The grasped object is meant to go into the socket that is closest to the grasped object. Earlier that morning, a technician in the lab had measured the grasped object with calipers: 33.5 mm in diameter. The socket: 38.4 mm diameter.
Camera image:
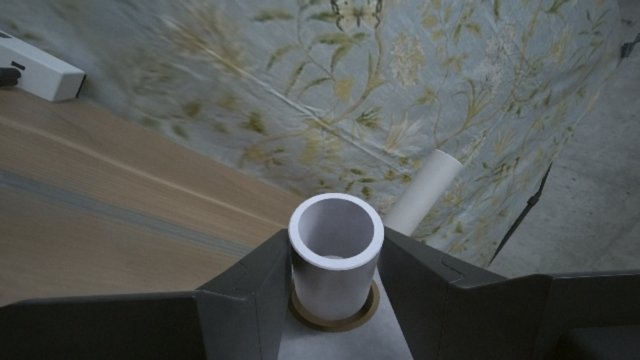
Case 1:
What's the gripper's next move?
Tilt the grasped object's back end 3 degrees left and 21 degrees away from the camera, pivoting on its leading end. Move the grasped object 0.0027 m away from the camera. Then guide it straight in.
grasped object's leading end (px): [331, 281]
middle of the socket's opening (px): [332, 291]
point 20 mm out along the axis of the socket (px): [331, 256]
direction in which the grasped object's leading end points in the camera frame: [0.00, 0.74, 0.67]
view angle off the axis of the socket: 46 degrees
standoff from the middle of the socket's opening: 0.0083 m
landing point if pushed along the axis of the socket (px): [332, 295]
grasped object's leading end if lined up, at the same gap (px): [332, 277]
